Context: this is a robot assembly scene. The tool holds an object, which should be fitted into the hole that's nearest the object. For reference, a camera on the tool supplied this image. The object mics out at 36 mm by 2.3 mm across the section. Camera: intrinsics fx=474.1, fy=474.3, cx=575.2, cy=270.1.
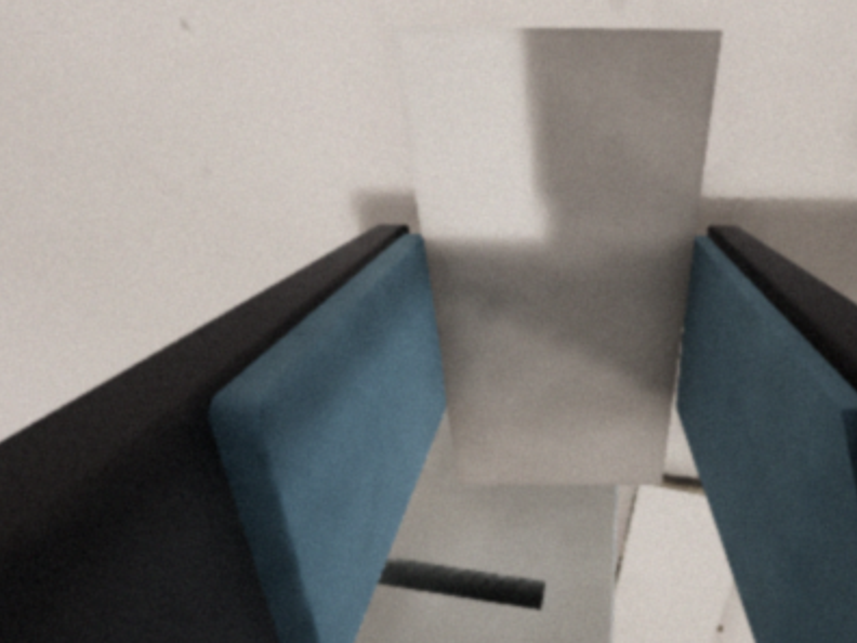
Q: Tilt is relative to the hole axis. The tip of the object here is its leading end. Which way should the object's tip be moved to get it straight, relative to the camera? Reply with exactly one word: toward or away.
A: toward

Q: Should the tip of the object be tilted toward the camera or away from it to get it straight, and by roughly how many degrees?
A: Toward the camera, 2°

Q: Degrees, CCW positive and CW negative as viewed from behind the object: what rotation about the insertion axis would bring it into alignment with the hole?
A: -7°

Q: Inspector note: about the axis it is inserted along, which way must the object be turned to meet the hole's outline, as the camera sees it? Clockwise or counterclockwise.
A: clockwise

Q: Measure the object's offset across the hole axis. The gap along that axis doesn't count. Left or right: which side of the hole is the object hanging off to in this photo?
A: right

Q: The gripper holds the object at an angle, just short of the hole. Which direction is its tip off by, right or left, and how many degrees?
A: Right, 4 degrees

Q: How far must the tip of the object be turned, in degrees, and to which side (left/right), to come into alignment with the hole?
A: 4 degrees, left

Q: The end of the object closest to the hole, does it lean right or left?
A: It leans right.
